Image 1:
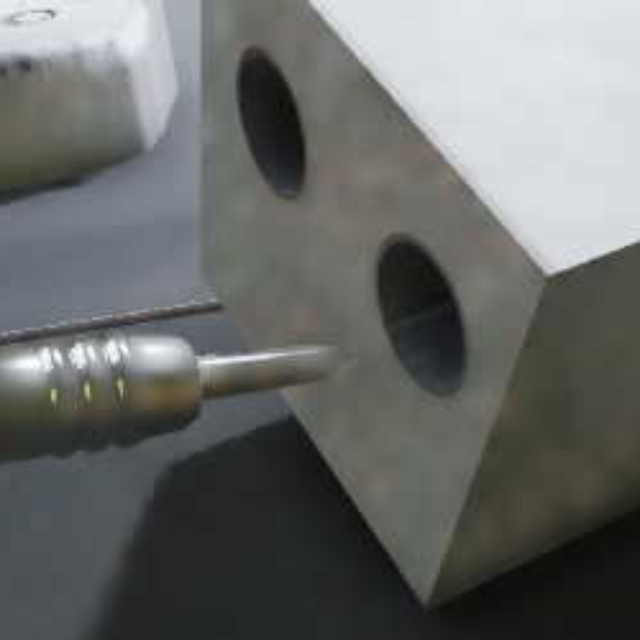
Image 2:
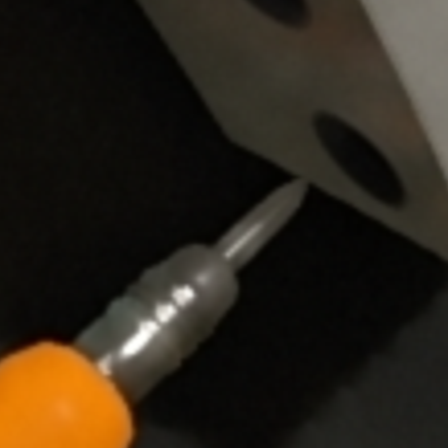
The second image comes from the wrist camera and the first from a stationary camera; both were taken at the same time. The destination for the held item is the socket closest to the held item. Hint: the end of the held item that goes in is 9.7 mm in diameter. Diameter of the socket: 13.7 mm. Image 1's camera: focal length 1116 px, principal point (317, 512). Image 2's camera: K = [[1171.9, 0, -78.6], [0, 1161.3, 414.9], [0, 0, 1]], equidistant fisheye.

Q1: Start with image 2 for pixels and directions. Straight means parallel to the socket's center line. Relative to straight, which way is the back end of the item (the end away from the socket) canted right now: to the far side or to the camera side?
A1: Camera side
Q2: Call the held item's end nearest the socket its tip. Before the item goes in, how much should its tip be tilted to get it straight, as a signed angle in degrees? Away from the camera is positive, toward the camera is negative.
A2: -12.4°
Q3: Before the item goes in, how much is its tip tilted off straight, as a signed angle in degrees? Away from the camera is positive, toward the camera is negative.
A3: +12.4°
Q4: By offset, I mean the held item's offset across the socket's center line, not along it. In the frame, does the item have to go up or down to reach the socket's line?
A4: It has to go down in the frame.
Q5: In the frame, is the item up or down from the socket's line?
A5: It's up from the line in the frame.
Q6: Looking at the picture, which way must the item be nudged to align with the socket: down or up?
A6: Down
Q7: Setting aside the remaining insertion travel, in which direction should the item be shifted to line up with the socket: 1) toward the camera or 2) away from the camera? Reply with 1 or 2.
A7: 1
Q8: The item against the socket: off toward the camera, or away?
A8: away
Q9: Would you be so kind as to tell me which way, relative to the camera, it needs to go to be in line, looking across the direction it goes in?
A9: Toward the camera
